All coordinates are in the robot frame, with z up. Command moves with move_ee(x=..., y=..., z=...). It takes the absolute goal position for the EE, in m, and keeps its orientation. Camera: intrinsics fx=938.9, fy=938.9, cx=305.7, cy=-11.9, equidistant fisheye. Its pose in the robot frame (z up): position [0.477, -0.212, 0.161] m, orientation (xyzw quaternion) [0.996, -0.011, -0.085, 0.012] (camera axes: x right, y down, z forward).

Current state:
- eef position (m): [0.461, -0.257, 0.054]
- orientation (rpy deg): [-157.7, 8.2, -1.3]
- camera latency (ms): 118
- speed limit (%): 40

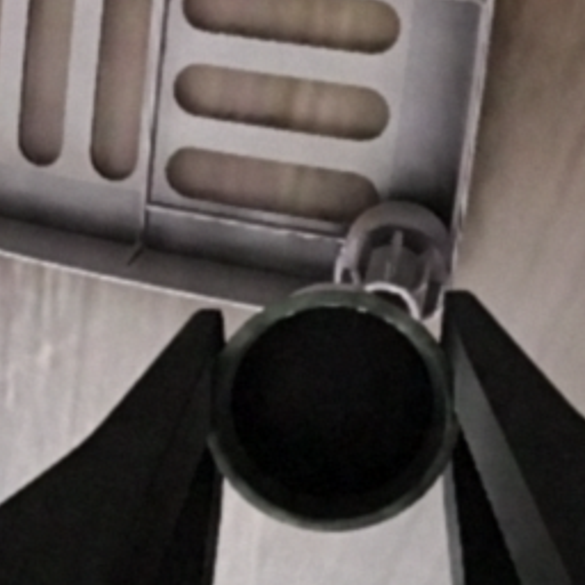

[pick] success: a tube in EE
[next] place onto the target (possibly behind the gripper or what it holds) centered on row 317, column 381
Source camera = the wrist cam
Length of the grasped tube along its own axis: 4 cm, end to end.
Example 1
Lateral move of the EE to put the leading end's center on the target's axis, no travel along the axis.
move_ee(x=0.465, y=-0.264, z=0.054)
